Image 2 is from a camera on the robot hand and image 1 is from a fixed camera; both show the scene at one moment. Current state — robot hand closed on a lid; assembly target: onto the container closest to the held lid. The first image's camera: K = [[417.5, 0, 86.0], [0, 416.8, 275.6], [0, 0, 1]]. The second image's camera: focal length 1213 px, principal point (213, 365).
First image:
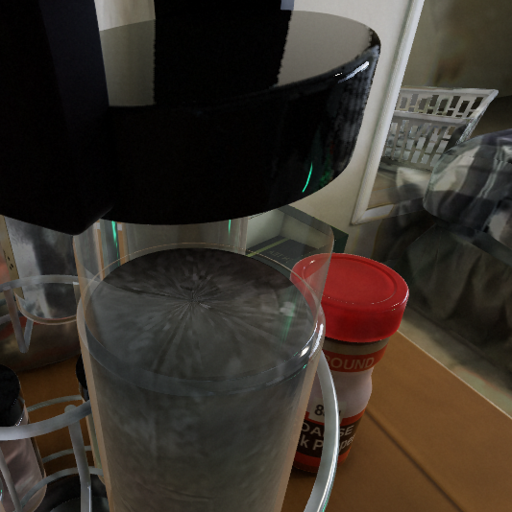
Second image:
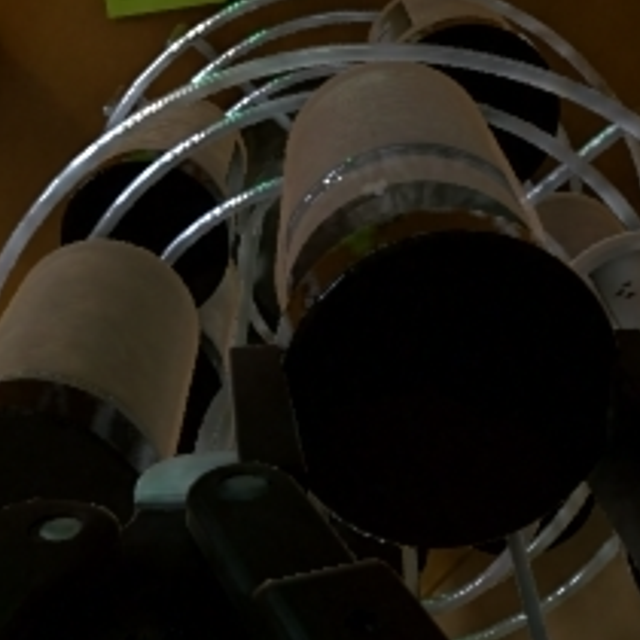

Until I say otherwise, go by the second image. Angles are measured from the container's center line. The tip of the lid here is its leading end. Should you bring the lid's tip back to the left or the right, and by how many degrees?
The right, 6.2°
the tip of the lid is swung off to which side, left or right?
left
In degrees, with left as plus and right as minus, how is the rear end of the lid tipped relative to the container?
-6.2°
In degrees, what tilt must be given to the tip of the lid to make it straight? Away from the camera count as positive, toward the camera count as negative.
-1.8°
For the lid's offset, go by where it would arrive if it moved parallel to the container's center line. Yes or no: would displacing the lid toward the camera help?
Yes
